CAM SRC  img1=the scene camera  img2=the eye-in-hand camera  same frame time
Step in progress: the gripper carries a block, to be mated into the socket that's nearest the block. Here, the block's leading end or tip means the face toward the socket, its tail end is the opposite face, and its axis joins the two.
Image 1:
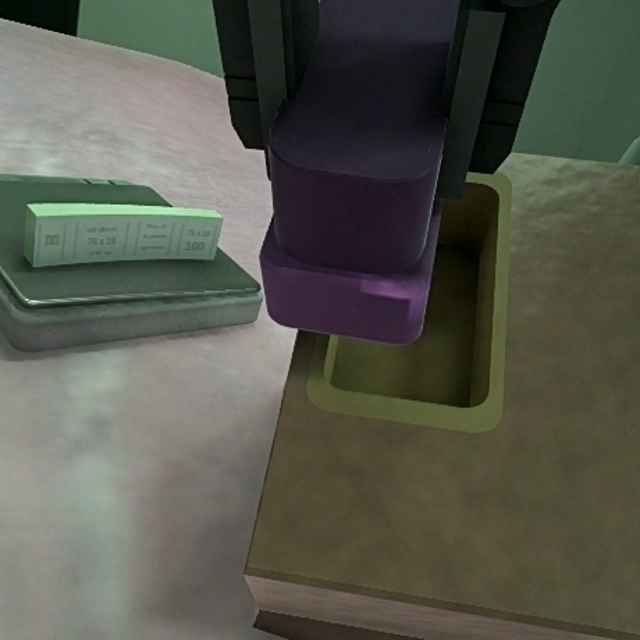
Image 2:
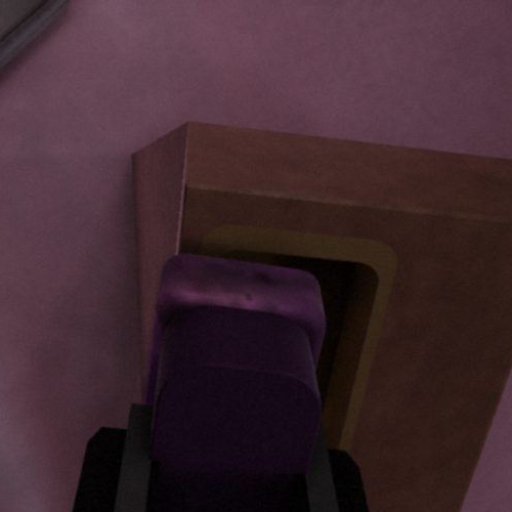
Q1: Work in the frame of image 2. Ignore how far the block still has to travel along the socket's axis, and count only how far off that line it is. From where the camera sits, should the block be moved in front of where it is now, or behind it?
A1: behind
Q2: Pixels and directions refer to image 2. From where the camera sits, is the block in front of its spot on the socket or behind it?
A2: in front
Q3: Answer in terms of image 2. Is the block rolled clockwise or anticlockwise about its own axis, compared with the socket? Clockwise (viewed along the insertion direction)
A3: clockwise
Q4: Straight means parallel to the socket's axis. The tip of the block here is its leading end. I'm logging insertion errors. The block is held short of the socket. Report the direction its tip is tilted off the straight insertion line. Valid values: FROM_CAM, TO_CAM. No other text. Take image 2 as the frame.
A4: FROM_CAM
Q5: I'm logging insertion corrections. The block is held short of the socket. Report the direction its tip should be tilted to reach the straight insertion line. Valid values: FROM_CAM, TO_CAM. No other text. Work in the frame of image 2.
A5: TO_CAM
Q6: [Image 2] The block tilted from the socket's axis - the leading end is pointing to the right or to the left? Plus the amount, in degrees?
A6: 0°
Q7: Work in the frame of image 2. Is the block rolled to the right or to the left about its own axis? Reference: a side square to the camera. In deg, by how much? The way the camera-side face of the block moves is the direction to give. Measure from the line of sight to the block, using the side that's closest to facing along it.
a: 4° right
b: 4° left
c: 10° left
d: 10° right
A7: d
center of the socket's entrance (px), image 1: (418, 277)
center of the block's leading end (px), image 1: (365, 231)
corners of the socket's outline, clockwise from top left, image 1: (362, 170), (500, 185), (488, 411), (320, 387)
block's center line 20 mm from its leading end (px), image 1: (371, 158)
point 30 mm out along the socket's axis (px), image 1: (437, 180)
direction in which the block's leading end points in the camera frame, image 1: [0.01, 0.52, 0.85]
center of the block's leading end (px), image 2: (220, 388)
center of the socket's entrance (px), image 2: (276, 383)
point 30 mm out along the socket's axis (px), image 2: (285, 468)
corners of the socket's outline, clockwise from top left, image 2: (215, 247), (383, 264), (327, 494), (186, 484)
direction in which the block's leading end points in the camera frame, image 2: [-0.05, -0.52, 0.85]
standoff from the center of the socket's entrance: 9 mm
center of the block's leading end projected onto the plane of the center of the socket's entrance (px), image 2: (220, 364)
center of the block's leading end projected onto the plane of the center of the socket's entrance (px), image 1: (363, 258)
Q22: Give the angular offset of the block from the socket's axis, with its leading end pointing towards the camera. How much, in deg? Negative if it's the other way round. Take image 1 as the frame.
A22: 3
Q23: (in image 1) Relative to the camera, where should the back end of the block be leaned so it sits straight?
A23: Toward the camera
